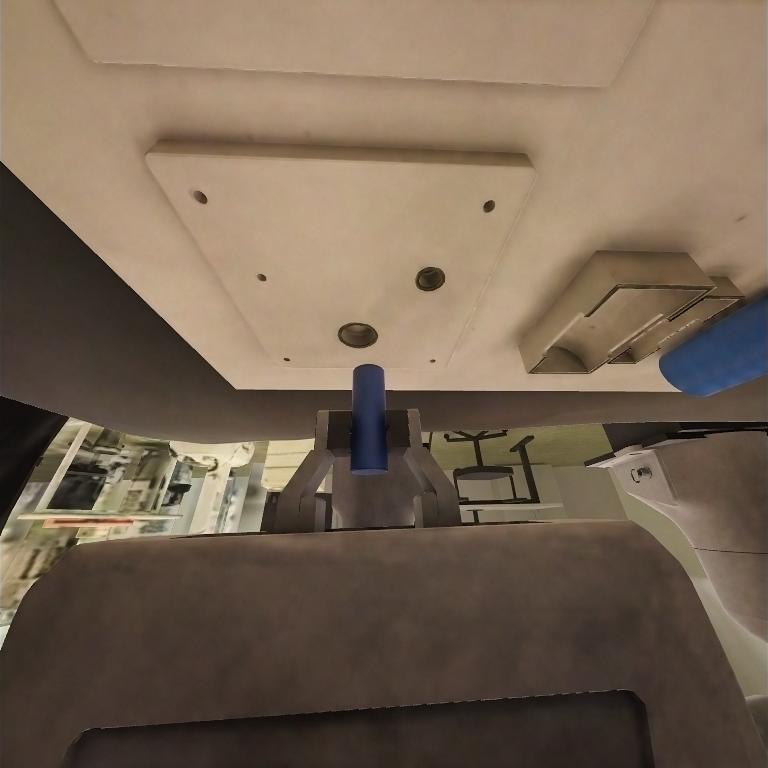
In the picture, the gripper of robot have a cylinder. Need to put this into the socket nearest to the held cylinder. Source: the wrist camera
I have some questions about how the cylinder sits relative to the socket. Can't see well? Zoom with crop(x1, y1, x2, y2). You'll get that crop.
crop(270, 300, 480, 510)
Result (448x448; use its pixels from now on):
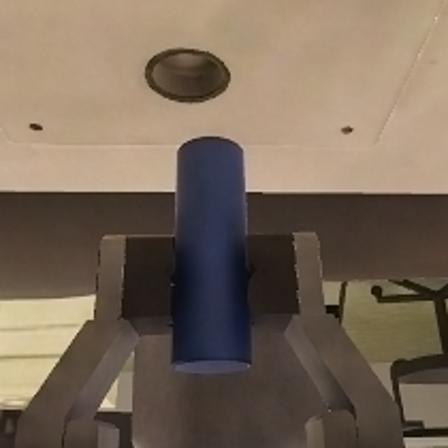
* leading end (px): (210, 152)
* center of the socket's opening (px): (188, 77)
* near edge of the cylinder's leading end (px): (211, 134)
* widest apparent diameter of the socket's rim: 71 px
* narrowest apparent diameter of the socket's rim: 45 px
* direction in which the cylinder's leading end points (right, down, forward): [-0.04, -0.88, 0.47]
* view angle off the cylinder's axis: 59°
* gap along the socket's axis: 21.0 mm
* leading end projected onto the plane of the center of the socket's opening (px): (211, 82)

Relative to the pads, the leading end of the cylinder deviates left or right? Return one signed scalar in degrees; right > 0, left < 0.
0

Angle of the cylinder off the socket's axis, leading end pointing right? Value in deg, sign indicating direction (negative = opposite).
-1

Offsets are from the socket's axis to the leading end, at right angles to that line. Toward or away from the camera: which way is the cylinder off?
Away from the camera

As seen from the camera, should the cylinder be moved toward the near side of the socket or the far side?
near

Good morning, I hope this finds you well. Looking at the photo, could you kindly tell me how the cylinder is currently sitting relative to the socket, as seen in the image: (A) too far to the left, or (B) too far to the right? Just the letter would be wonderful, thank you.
B
